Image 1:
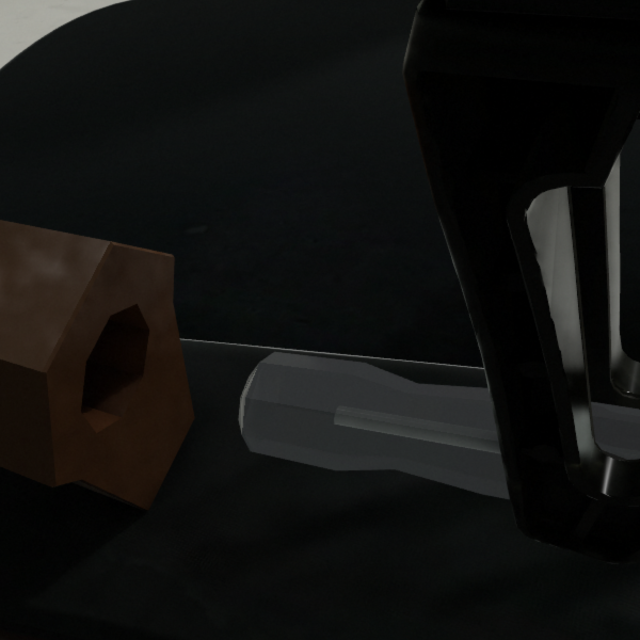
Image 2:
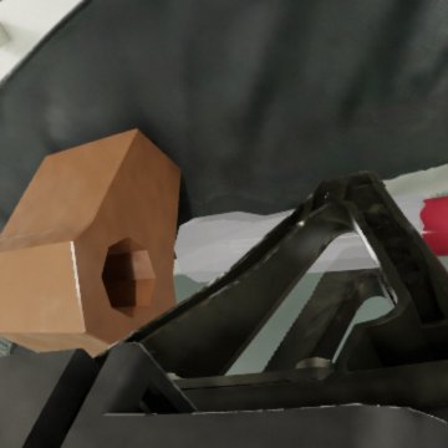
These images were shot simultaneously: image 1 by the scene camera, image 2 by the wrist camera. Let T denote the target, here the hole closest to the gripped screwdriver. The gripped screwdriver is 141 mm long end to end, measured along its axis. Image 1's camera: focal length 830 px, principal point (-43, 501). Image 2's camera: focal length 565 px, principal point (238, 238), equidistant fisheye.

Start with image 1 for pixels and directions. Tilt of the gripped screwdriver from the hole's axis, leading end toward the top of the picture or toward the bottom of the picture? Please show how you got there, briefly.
Leading end at (250, 399)
30 mm back along its center line: (450, 434)
If it were straight, that would be at (444, 455)
The difference has a component of 21.5 px toward the top of the picture
At about 6.99 px/mm, that's 21.5 / 6.99 = 3.1 mm
Its back end leans asin(3.1 / 30) = 6° that way, so its leading end points toward the bottom of the picture
So: down
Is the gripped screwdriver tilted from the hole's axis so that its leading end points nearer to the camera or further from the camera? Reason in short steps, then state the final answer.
If it were straight, the gripped screwdriver would be seen about 73° from end-on
It's seen about 71° from end-on
Its back end leans 73 - 71 = 2° nearer to the camera, so its leading end points further from the camera
So: further
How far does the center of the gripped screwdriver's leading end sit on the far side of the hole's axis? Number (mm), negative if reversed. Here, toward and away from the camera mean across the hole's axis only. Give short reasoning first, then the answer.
Image 1: leading end at (250, 399), hole at (116, 369)
Image 2: leading end at (190, 250), hole at (129, 277)
Let g be the gap along the axis, d the offset away from image 1's camera, and s the offset downward in image 1
s ≈ -1.3 mm
In image 1 it looks 22.8 mm out along the axis: 0.9 g + 0.43 d = 22.8
In image 2 it looks -5.6 mm across the axis (down is positive): -1.0 d + 0.08 s = -5.6
Solving: g = 22.7 mm, d = 5.5 mm
So: 5.5
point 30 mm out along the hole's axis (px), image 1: (282, 417)
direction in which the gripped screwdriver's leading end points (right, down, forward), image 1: [-0.77, -0.24, 0.59]
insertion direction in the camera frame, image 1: [-0.77, -0.34, 0.54]
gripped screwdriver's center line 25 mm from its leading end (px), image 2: (269, 243)
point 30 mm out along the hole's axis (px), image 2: (217, 269)
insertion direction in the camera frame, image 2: [-0.86, 0.11, 0.50]
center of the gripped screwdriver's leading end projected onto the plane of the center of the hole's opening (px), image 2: (126, 258)
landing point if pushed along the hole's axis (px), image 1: (131, 366)
